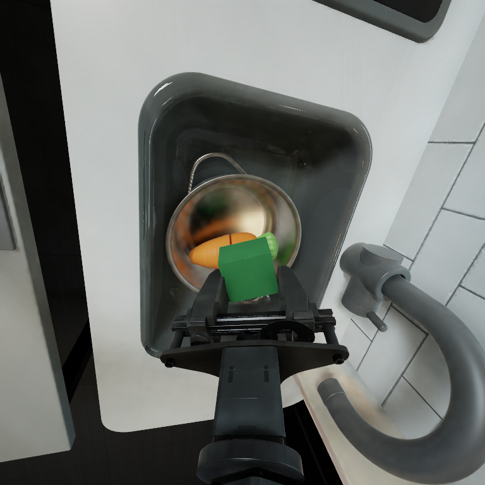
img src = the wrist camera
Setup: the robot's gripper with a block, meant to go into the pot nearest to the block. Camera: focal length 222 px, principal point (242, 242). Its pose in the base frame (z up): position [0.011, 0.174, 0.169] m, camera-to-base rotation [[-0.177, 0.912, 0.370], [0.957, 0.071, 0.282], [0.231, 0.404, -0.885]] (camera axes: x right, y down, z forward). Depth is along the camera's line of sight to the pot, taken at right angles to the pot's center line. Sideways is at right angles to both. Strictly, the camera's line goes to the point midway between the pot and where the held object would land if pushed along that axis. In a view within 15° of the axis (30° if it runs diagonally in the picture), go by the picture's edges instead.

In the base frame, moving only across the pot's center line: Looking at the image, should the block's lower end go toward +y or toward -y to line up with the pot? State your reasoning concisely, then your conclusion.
Move to the right ≈ -1.0 mm, along [-0.57, 0.82, 0.00]
Move away from the viewer ≈ -8.3 mm, along [0.82, 0.57, 0.00]
y: -1.0 × 0.82 + -8.3 × 0.57 = -5.6 mm
=> -y

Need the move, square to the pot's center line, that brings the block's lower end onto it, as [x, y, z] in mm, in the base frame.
[-6.3, -5.6, 0.0]

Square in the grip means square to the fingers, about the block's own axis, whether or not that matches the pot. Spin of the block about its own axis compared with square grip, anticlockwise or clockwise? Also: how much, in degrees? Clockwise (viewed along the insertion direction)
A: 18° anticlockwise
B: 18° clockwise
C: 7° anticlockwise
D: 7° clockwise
C

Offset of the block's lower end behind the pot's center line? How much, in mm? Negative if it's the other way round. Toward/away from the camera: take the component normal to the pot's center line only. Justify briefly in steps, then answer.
Leading end at (247, 260), pot at (238, 245)
Gap along the axis ≈ 16.3 mm
Pushed straight in, it lands at (242, 252)
Its miss has a component of 8.2 px away from the viewer
Scale that way ≈ 0.98 px/mm
Offset = 8.2 / 0.98 = 8.4 mm
=> 8.4

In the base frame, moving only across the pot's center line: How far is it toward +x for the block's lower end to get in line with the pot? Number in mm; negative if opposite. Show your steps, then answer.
Move to the right ≈ -1.0 mm, along [-0.57, 0.82, 0.00]
Move away from the viewer ≈ -8.3 mm, along [0.82, 0.57, 0.00]
x: -1.0 × -0.57 + -8.3 × 0.82 = -6.2 mm
=> -6.2

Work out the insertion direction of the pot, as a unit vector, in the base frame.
[0.00, 0.00, -1.00]

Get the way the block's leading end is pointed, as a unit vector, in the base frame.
[-0.07, 0.18, -0.98]

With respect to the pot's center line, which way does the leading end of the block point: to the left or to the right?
right

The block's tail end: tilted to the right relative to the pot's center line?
no
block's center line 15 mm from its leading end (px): (248, 270)
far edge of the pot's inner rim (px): (261, 290)
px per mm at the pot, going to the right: 1.1
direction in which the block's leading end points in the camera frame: [-0.05, -0.45, 0.89]
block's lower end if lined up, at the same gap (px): (242, 253)
